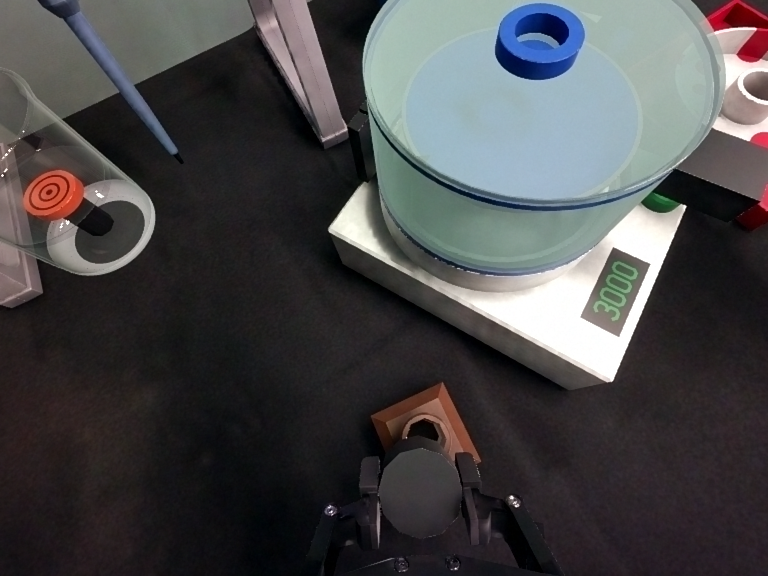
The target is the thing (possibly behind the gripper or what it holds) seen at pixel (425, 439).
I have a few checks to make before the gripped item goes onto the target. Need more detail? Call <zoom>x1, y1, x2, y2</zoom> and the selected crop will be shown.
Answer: <zoom>310, 336, 550, 576</zoom>
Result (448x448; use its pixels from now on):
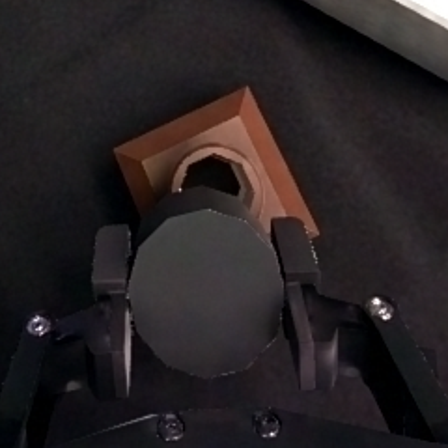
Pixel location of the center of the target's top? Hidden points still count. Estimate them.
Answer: (216, 193)
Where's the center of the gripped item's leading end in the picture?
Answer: (201, 258)
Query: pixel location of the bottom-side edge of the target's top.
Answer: (218, 245)
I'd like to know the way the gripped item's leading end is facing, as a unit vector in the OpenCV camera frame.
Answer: [0.04, 0.16, 0.99]
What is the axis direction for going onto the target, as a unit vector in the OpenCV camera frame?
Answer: [0.07, 0.34, 0.94]
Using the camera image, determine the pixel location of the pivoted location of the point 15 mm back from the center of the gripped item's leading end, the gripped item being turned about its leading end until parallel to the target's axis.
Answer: (201, 267)
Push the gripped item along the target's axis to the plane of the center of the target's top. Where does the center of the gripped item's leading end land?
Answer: (200, 255)
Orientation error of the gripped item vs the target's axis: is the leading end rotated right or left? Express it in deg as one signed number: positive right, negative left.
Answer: -1.8
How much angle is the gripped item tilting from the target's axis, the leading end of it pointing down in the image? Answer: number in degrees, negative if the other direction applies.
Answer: -10.9
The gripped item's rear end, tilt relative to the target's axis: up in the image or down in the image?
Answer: down
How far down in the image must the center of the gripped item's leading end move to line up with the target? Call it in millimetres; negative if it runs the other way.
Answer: -14.9
